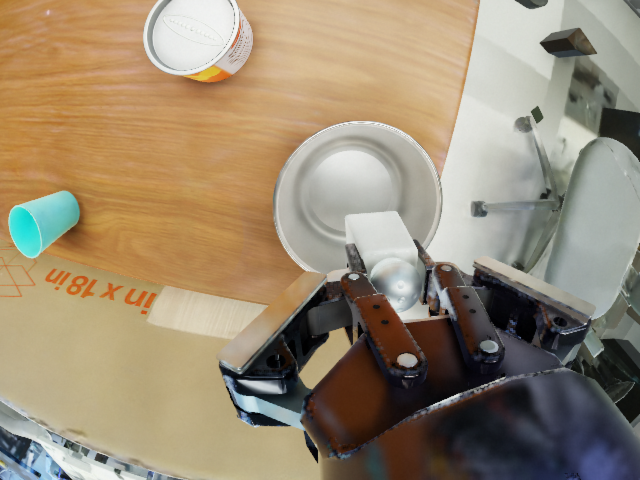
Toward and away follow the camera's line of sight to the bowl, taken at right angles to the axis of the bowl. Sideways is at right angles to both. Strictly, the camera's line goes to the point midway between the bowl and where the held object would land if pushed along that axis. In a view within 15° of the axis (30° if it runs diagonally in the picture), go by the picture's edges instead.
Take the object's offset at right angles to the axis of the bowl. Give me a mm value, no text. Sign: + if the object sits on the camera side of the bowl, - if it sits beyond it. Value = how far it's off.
-18.5
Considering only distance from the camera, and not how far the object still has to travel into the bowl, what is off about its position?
It is too far from the camera
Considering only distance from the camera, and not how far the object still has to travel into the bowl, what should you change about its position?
Move it closer to the camera
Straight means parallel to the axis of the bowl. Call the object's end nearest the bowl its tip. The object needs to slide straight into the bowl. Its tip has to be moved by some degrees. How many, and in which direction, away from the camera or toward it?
2 degrees, toward the camera.
